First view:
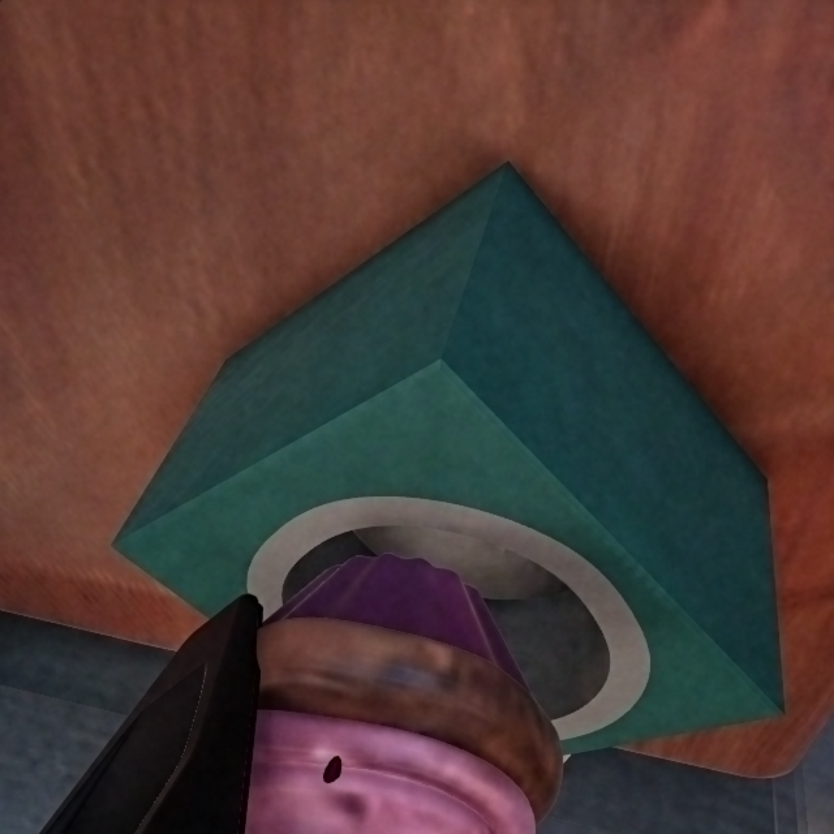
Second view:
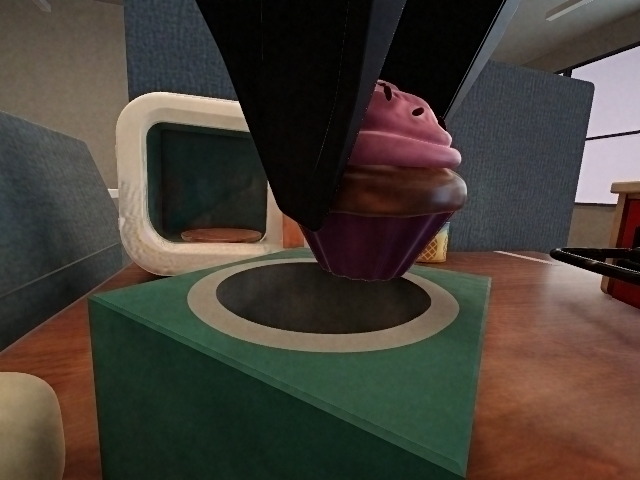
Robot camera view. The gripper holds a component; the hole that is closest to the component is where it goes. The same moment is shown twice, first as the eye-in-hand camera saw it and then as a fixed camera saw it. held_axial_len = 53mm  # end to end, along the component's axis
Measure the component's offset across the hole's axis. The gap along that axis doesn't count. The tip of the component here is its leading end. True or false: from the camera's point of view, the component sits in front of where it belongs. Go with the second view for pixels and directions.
False
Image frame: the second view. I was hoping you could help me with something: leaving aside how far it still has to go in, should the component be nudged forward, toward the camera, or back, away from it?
forward
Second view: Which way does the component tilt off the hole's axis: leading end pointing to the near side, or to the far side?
far side
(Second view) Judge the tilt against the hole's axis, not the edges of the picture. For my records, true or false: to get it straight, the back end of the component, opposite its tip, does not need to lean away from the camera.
False
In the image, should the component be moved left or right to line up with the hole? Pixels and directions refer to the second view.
Left
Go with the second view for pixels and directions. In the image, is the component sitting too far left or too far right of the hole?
Right
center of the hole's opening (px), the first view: x=441, y=637
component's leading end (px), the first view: x=403, y=601
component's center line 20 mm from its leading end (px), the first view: x=379, y=719
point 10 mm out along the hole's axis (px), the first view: x=428, y=689
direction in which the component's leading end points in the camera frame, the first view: [0.16, -0.69, 0.71]
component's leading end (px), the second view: x=361, y=266
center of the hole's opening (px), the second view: x=323, y=286
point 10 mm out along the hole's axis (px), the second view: x=325, y=251
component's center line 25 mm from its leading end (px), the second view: x=368, y=185
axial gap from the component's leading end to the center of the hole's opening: 3.7 mm
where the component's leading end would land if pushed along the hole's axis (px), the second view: x=361, y=278
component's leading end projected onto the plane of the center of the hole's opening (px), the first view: x=408, y=582
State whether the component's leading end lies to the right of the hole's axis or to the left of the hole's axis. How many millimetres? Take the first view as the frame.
7.7 mm left
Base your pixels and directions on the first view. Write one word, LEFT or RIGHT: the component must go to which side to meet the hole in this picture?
RIGHT
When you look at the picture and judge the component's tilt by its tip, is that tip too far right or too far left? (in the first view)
The tip is too far left.
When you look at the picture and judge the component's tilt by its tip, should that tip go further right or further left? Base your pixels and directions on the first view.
The tip should go further right.
